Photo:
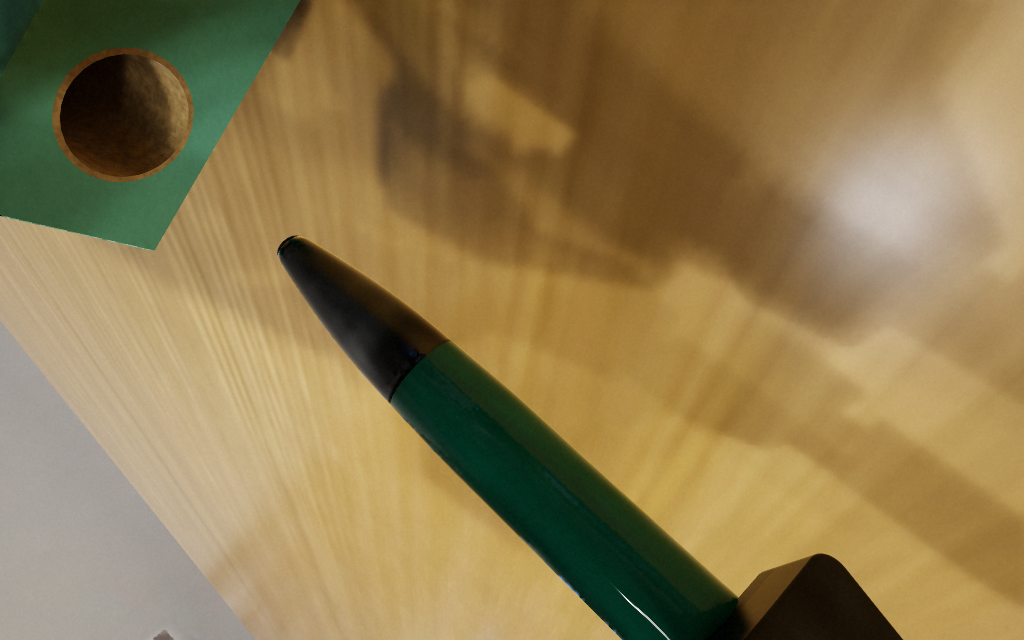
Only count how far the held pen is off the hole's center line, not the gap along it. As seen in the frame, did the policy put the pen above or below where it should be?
Below
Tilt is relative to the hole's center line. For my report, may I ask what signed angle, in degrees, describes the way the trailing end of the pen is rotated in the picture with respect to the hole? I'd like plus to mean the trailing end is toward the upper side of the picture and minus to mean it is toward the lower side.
-9°
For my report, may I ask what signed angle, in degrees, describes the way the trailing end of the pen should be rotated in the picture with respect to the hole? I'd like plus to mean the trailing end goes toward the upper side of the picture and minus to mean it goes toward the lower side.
+9°
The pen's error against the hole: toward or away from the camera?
Toward
